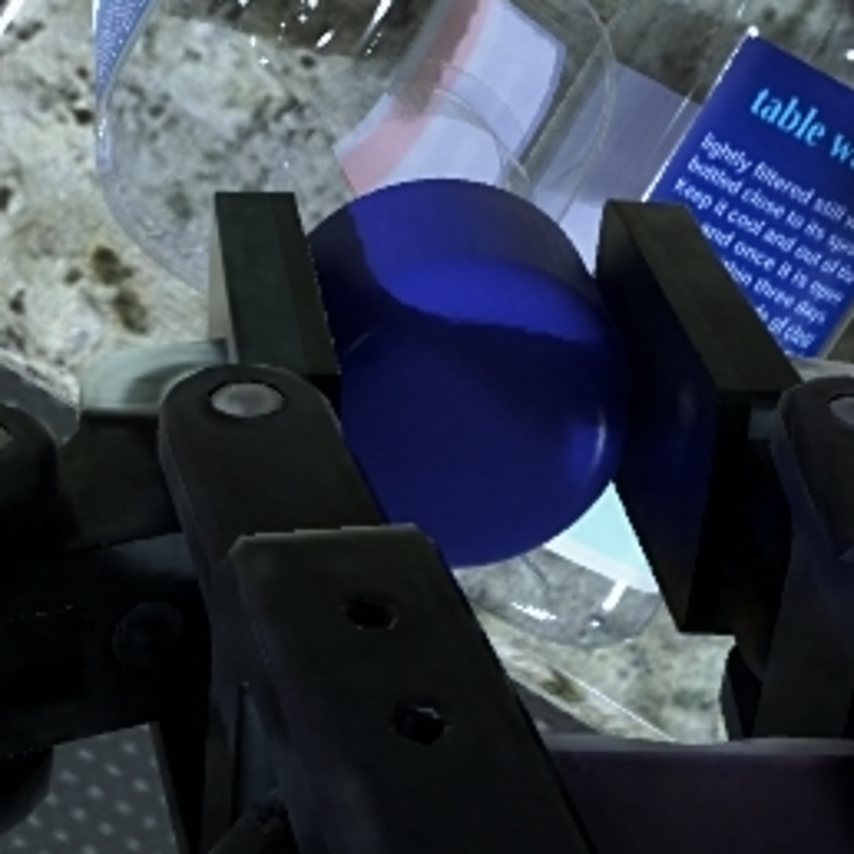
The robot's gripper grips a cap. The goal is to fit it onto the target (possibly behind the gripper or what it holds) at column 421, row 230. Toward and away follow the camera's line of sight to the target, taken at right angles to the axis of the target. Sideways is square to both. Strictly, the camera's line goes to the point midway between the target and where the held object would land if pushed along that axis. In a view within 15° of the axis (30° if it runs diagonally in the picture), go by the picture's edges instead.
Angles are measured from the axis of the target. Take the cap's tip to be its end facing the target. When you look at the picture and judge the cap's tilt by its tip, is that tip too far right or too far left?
The tip is too far right.
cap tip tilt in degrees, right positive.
5
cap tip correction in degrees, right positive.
-5
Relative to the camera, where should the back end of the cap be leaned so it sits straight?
Toward the camera
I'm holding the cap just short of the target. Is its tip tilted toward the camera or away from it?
Toward the camera.
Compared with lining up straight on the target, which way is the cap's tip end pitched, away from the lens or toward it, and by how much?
Toward the lens, 6°
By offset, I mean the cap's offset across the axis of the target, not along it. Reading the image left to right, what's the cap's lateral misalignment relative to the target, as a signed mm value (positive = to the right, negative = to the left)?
-4 mm
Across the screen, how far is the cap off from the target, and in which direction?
4 mm to the left
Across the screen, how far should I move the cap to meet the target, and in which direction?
4 mm to the right
